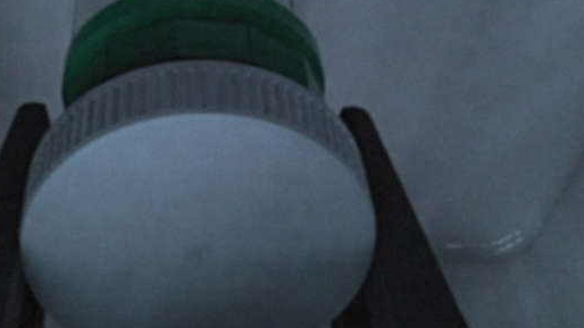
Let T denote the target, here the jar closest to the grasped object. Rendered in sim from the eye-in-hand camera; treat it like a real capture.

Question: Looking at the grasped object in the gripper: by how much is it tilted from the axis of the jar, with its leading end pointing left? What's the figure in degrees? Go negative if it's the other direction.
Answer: 0
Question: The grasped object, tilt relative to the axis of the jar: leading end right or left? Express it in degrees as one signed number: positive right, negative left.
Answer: 0
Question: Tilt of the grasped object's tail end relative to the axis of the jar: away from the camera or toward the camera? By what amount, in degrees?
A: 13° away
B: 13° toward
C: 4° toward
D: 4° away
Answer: B
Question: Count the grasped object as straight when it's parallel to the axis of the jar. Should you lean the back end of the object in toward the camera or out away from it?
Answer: away
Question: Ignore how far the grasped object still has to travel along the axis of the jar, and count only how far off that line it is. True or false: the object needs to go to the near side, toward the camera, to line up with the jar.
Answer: False
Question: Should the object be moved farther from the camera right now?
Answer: Yes
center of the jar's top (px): (195, 147)
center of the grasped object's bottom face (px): (197, 199)
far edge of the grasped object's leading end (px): (201, 314)
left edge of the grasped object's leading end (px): (28, 206)
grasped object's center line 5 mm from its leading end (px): (198, 228)
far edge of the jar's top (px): (198, 221)
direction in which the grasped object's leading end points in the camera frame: [-0.05, -0.51, 0.86]
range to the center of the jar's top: 11.8 cm
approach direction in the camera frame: [-0.05, -0.69, 0.72]
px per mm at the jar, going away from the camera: 4.7
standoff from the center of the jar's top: 9 mm
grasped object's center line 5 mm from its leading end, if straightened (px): (198, 235)
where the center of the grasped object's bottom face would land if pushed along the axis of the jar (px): (195, 139)
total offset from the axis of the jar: 2 mm
